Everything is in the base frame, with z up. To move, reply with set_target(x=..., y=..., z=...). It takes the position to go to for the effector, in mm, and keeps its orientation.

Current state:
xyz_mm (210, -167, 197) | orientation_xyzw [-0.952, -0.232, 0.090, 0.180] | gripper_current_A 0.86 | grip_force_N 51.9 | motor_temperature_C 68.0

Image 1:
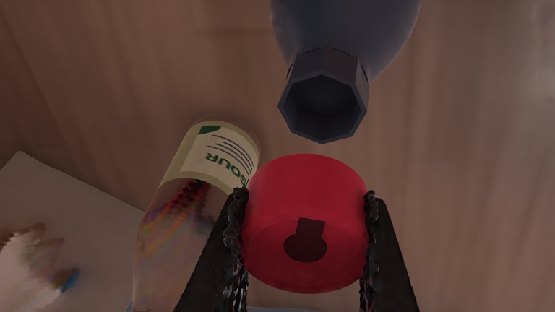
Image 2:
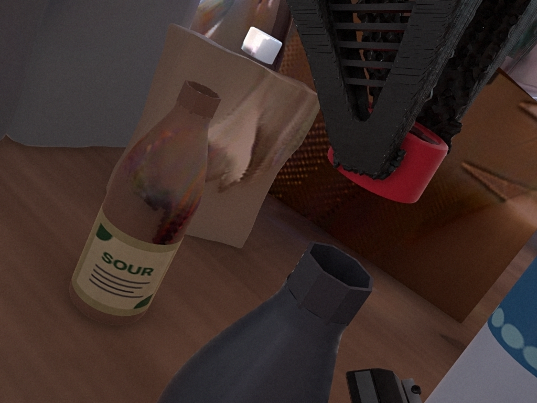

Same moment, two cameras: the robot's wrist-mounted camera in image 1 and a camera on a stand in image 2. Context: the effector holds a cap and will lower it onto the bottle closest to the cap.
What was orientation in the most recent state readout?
[-0.952, -0.232, 0.090, 0.180]

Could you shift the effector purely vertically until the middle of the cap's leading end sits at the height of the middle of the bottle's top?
set_target(x=210, y=-167, z=166)

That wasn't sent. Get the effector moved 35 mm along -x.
set_target(x=175, y=-167, z=197)
